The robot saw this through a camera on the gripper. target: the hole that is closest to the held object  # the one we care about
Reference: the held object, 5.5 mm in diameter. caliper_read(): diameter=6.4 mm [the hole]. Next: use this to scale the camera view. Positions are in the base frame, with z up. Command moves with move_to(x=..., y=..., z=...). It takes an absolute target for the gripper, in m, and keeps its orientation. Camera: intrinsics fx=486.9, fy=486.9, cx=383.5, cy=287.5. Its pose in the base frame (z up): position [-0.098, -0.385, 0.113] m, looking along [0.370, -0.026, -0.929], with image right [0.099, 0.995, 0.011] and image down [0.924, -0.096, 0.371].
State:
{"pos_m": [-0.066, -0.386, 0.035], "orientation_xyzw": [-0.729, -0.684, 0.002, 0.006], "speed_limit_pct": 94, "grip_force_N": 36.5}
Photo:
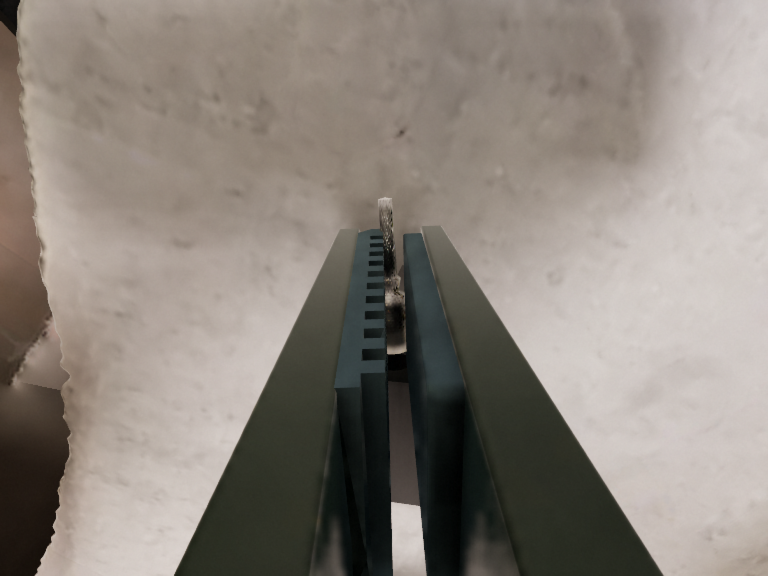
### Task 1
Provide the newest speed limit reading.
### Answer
94%

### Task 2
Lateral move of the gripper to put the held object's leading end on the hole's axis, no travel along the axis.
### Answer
move_to(x=-0.066, y=-0.386, z=0.032)
